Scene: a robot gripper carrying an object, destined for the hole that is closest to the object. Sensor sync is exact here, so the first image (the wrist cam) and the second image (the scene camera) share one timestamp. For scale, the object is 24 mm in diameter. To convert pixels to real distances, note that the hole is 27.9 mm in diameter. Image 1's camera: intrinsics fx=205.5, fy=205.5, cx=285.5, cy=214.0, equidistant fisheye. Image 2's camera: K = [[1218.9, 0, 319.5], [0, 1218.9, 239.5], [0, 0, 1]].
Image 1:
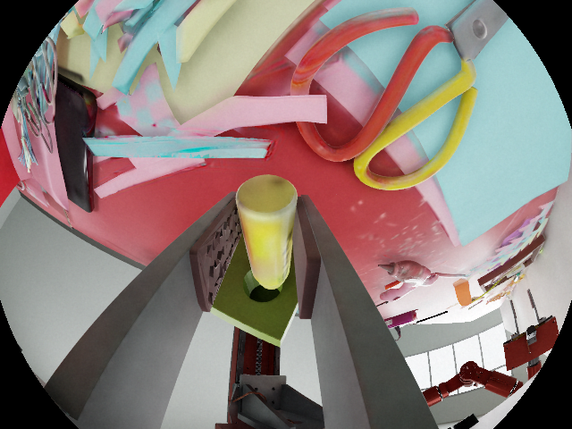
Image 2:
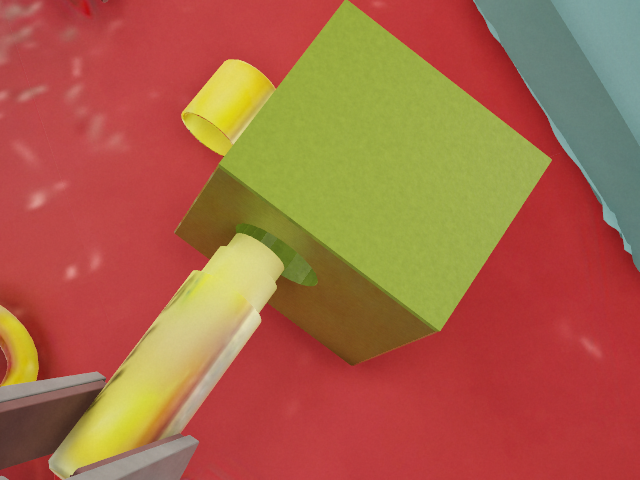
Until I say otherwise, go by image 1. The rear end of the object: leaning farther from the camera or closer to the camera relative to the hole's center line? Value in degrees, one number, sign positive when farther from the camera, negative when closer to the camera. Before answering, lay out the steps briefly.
If it were straight, the object would be seen about 24° from end-on
It's seen about 23° from end-on
Its rear end leans 24 - 23 = 1° closer to the camera, so its leading end points farther from the camera
Answer: -1
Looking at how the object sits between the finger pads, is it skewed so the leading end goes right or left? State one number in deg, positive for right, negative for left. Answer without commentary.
+1
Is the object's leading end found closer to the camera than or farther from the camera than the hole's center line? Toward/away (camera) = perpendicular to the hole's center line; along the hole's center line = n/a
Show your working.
Image 1: leading end at (271, 278), hole at (262, 283)
Image 2: leading end at (259, 252), hole at (276, 255)
Let g be the gap along the axis, d the offset away from image 1's camera, and s the offset to the right in image 1
s ≈ 6.6 mm
In image 1 it looks 2.6 mm out along the axis: 0.38 g + 0.92 d - 0.05 s = 2.6
In image 2 it looks 2.1 mm out along the axis: 0.96 g + 0.26 d + 0.14 s = 2.1
Solving: g = 0.4 mm, d = 3.0 mm
Answer: farther
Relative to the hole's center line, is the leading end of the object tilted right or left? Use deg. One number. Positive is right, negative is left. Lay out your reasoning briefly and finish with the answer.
Leading end at (271, 278)
50 mm back along its center line: (268, 239)
If it were straight, that would be at (268, 238)
The difference has a component of 0.3 px right
At about 1.98 px/mm, that's 0.3 / 1.98 = 0.2 mm
Its rear end leans asin(0.2 / 50) = 0° that way
Answer: 0
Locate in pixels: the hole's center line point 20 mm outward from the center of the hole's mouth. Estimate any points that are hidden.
(260, 271)
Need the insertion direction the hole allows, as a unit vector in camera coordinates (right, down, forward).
[-0.03, 0.66, 0.75]
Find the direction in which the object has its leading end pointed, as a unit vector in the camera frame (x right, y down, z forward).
[-0.03, 0.65, 0.76]
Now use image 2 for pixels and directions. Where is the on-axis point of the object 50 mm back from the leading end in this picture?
(155, 393)
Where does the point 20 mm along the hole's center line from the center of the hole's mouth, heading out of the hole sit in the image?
(235, 311)
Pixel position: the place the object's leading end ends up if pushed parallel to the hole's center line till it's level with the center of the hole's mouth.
(260, 251)
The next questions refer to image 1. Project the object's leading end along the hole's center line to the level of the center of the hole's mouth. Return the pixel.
(271, 278)
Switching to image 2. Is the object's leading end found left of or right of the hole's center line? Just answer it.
left
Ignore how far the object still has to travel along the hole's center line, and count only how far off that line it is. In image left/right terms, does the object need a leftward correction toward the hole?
No
